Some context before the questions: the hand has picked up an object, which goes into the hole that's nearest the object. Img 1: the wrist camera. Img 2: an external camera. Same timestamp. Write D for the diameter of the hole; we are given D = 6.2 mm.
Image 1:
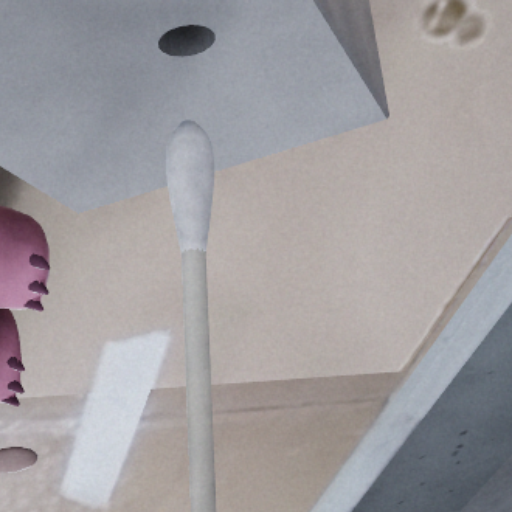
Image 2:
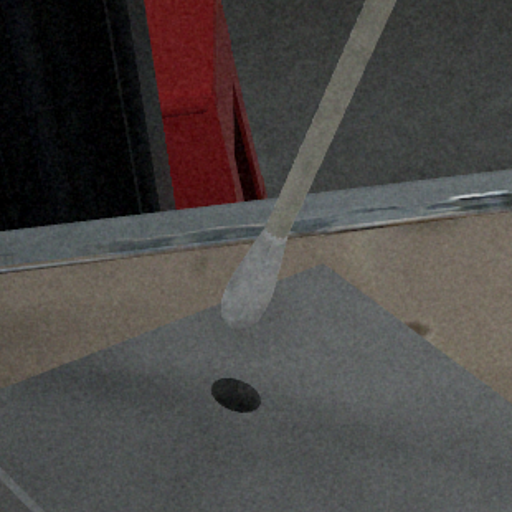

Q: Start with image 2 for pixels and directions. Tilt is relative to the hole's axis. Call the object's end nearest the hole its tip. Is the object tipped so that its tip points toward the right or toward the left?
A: Its tip points toward the left.
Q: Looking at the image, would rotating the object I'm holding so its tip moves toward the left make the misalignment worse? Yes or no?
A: Yes
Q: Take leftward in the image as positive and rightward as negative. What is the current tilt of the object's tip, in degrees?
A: 2.9°
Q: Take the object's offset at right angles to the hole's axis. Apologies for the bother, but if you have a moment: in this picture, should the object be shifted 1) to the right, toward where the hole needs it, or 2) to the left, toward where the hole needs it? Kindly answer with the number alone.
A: 1
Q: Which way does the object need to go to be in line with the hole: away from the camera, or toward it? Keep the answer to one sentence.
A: It needs to go away from the camera.
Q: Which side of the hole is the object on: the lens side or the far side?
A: the lens side
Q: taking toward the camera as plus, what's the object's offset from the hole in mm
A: +4 mm
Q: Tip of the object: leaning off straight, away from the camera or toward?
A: Away
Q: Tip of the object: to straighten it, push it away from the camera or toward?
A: Toward
